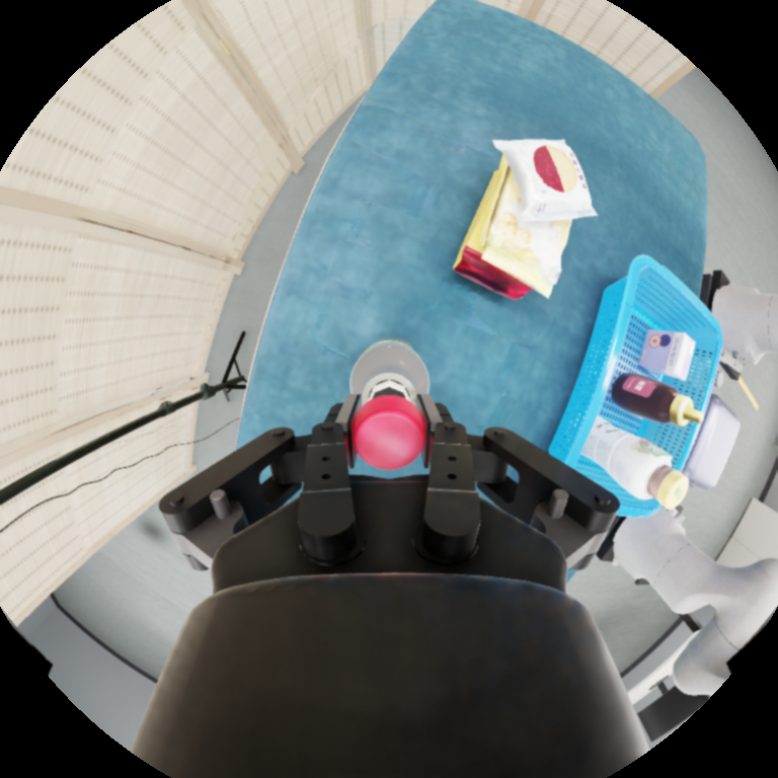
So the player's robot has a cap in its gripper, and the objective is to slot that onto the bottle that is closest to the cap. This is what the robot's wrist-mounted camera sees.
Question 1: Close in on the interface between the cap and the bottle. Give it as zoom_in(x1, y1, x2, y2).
zoom_in(340, 350, 460, 470)
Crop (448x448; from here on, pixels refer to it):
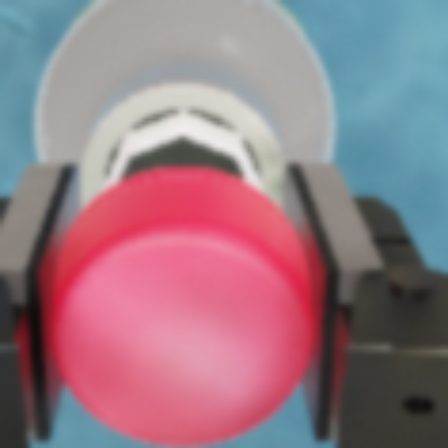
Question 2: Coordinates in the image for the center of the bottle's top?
[182, 209]
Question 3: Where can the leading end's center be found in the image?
[182, 282]
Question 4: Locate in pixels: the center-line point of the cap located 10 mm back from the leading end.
[182, 321]
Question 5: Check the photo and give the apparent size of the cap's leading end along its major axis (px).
250
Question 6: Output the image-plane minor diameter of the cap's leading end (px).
222
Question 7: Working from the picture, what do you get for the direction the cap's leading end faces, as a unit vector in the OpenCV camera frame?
[0.00, -0.34, 0.94]
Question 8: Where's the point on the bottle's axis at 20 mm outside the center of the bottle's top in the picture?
[180, 248]
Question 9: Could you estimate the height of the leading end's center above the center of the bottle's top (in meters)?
0.032
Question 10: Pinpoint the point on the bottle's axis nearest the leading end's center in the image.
[179, 277]
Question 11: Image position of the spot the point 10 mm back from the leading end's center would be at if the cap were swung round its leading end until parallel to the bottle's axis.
[181, 310]
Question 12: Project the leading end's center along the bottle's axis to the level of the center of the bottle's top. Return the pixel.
[184, 213]
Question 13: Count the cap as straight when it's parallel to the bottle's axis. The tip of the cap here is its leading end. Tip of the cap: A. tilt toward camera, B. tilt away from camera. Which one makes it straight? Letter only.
B
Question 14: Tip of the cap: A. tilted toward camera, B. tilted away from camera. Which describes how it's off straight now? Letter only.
A
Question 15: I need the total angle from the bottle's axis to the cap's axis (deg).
8
